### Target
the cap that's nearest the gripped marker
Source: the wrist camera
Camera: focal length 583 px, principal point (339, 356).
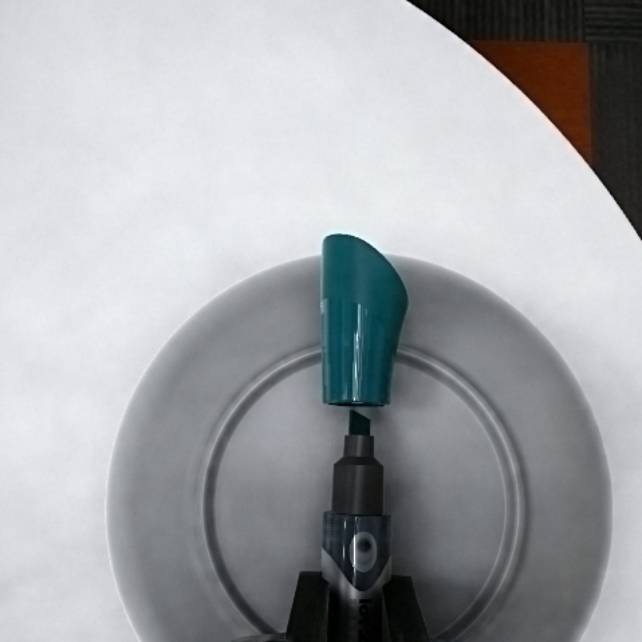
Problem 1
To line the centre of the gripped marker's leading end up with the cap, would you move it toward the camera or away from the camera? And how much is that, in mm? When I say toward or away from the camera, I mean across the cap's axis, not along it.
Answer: Can't tell exactly from this view: probably between 8.0 mm toward and 13.0 mm away. A closer look or another angle would help.
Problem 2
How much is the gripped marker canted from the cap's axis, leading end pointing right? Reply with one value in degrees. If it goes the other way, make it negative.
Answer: 0
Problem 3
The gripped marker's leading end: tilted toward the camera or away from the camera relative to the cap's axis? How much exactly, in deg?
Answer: Away, 3 degrees
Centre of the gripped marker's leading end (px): (356, 410)
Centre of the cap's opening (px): (356, 404)
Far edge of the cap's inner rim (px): (356, 406)
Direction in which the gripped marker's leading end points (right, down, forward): [0.03, -0.98, 0.19]
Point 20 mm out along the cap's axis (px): (354, 490)
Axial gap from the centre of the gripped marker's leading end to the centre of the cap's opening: 1.2 mm
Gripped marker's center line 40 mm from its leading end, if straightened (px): (352, 581)
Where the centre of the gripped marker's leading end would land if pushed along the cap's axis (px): (356, 405)
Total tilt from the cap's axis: 3 degrees
